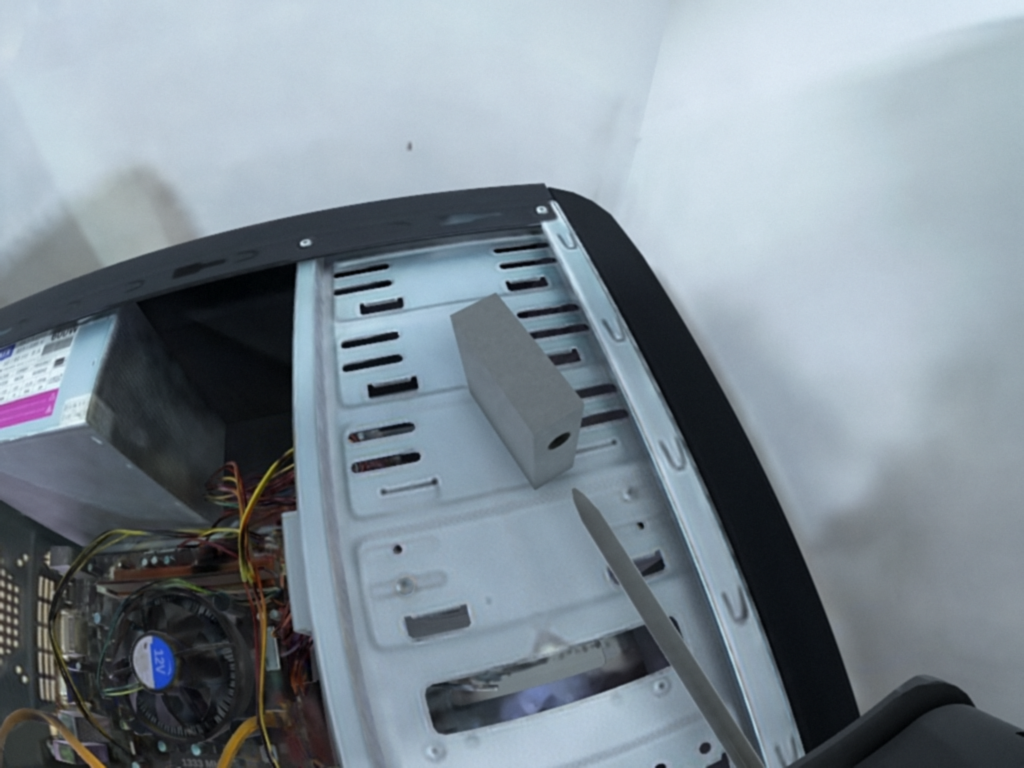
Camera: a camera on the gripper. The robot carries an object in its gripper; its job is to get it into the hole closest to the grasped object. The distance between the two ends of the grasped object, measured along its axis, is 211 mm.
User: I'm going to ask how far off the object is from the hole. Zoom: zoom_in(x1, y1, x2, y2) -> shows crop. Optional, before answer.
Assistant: zoom_in(480, 400, 650, 570)
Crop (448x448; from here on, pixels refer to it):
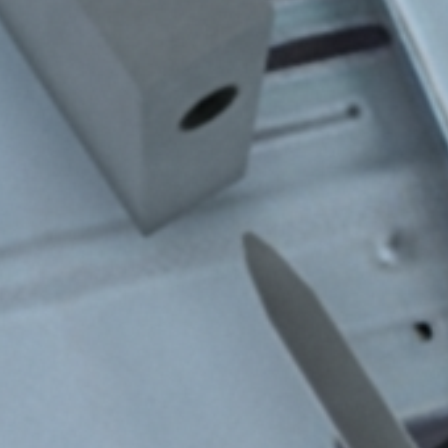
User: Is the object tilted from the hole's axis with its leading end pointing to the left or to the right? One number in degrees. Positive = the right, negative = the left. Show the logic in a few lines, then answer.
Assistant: Leading end at (246, 235)
10 mm back along its center line: (298, 317)
If it were straight, that would be at (304, 317)
The difference has a component of 4.8 px to the left
At about 10.61 px/mm, that's 4.8 / 10.61 = 0.5 mm
Its back end leans asin(0.5 / 10) = 3° that way, so its leading end points to the right
Final answer: 3
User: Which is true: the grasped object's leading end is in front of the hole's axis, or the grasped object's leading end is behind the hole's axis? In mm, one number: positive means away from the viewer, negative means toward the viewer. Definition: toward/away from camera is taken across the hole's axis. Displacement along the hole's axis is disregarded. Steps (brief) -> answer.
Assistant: Leading end at (246, 235), hole at (208, 108)
Gap along the axis ≈ 14.4 mm
Pushed straight in, it lands at (166, 121)
Its miss has a component of 14.2 px toward the viewer
Scale that way ≈ 3.05 px/mm
Offset = 14.2 / 3.05 = 4.7 mm
Final answer: -4.7
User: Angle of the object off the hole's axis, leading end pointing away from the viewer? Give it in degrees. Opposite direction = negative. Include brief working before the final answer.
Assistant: If it were straight, the object would be seen about 78° from end-on
It's seen about 68° from end-on
Its back end leans 78 - 68 = 10° toward the viewer, so its leading end points away from the viewer
Final answer: 10
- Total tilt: 11 degrees
